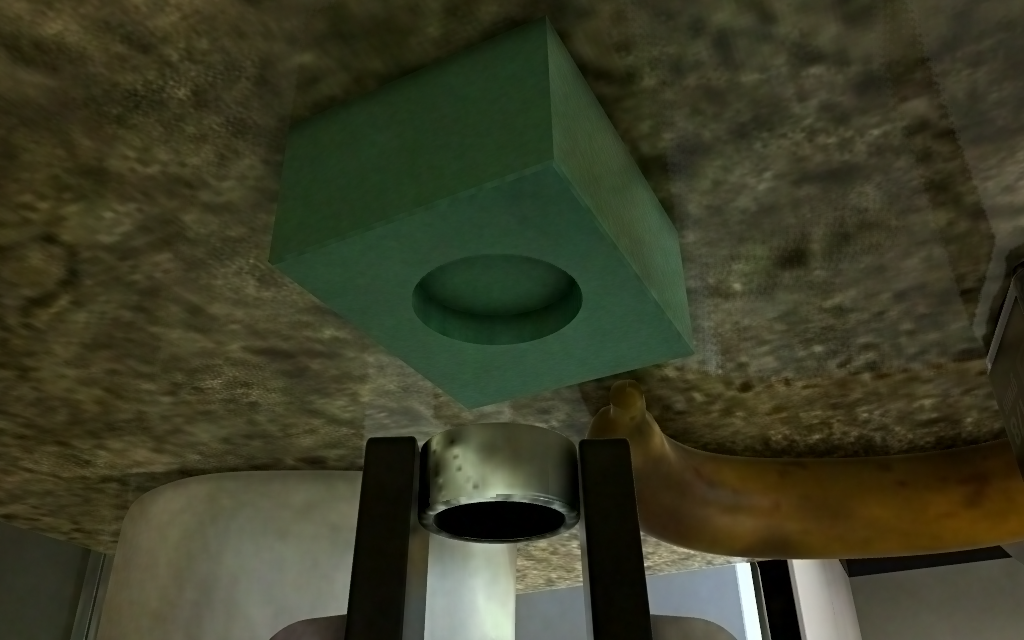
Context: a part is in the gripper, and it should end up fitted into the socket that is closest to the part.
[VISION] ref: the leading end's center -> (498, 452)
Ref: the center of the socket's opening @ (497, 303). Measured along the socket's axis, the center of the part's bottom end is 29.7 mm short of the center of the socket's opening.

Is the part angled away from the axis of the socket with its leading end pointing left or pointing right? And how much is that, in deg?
0 deg
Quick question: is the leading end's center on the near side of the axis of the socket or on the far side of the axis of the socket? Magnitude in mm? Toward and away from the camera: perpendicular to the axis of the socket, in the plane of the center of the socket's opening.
Near side, 4.5 mm
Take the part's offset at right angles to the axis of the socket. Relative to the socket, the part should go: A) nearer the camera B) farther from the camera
B
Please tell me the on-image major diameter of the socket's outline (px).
171 px
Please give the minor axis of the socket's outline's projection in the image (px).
91 px
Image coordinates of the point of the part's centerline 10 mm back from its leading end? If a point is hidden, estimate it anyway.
(499, 516)
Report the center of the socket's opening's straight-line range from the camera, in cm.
15.1 cm
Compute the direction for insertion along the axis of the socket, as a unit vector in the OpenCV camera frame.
[-0.02, -0.86, 0.52]
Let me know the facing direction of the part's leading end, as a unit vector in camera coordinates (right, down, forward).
[-0.01, -0.87, 0.50]
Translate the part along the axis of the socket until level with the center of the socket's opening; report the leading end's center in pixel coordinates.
(497, 289)
